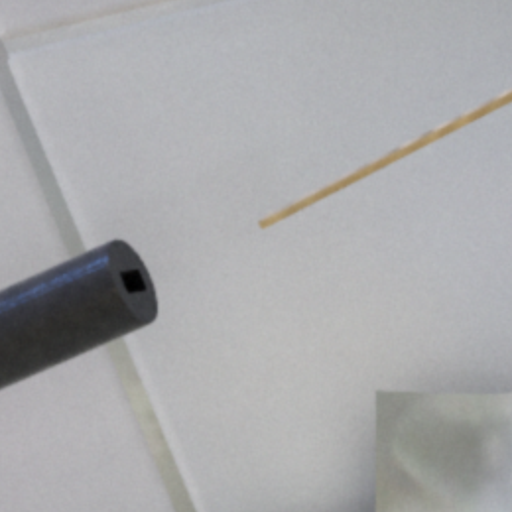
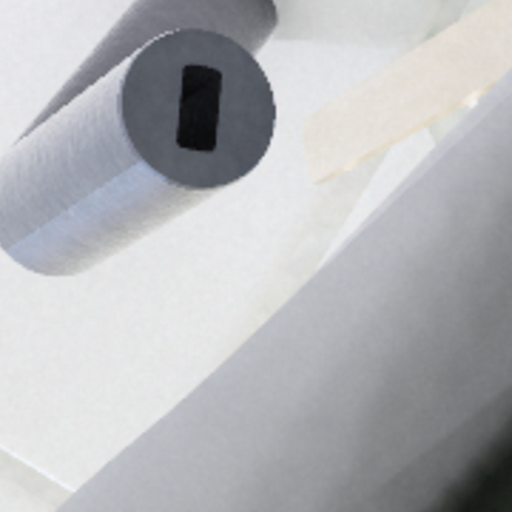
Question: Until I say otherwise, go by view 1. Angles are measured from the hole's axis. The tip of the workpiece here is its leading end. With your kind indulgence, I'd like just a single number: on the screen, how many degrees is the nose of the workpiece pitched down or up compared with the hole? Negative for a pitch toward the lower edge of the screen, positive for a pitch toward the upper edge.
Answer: -3°
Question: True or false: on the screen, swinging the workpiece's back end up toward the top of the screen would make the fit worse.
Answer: True
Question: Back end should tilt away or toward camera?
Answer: away
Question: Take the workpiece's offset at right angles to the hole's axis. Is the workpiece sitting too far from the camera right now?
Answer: No
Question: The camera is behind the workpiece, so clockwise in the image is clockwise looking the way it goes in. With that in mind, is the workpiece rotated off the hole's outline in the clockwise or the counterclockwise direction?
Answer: It's rotated off in the counterclockwise direction.
